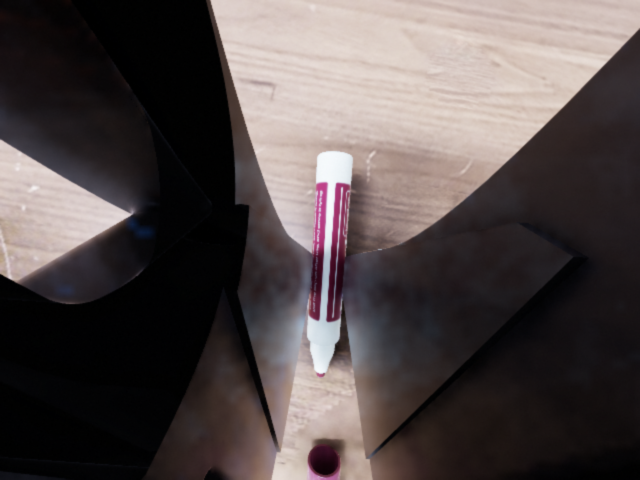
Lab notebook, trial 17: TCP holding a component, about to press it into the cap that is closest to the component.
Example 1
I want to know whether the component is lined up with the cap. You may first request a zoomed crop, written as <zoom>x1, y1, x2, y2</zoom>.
<zoom>170, 240, 410, 480</zoom>
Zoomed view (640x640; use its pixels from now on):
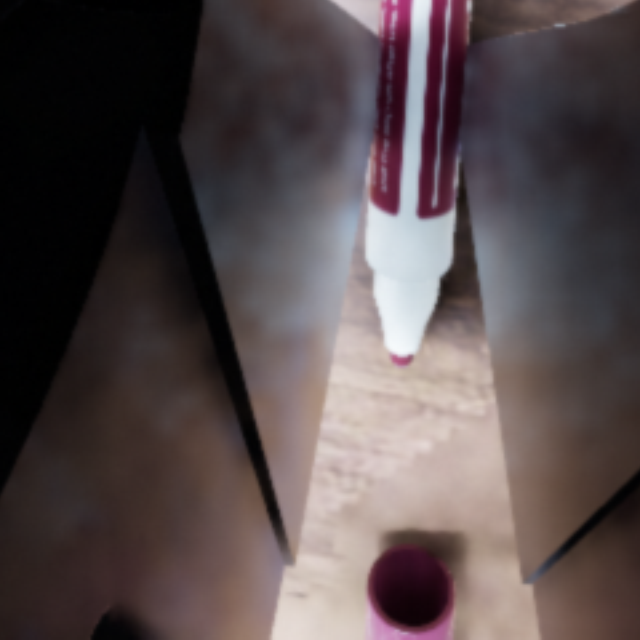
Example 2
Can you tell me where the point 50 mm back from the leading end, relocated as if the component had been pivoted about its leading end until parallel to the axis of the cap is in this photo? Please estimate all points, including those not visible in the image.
(414, 117)
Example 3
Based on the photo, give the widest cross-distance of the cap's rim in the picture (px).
80 px
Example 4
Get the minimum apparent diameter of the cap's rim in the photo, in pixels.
73 px
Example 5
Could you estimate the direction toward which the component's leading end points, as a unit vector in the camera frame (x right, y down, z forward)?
[-0.06, 0.99, 0.13]
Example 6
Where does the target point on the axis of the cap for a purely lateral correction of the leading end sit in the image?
(421, 385)
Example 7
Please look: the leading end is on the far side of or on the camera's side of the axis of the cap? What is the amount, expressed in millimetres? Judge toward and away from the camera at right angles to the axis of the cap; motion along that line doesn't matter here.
Far side, 6.4 mm
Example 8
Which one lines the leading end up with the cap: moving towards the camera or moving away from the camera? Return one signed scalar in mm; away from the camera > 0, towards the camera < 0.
-6.4
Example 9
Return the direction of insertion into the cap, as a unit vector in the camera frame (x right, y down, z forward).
[-0.06, 0.99, -0.08]
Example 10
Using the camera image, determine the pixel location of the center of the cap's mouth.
(411, 585)
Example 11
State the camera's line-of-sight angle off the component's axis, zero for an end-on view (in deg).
48 deg
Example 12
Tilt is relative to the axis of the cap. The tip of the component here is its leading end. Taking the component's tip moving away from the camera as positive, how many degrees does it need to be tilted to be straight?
-12°
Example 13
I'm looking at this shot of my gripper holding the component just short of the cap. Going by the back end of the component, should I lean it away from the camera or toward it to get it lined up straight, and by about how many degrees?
Away from the camera, 12°
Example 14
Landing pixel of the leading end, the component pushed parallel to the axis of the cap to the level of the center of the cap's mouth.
(390, 550)
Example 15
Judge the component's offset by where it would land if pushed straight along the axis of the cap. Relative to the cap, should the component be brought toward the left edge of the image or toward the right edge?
It should be brought toward the right edge.
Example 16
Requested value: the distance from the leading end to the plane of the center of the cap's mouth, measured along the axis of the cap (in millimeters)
35.7 mm
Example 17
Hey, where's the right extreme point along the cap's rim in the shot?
(449, 589)
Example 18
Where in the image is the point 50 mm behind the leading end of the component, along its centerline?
(416, 131)
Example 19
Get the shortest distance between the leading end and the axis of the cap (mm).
7.8 mm
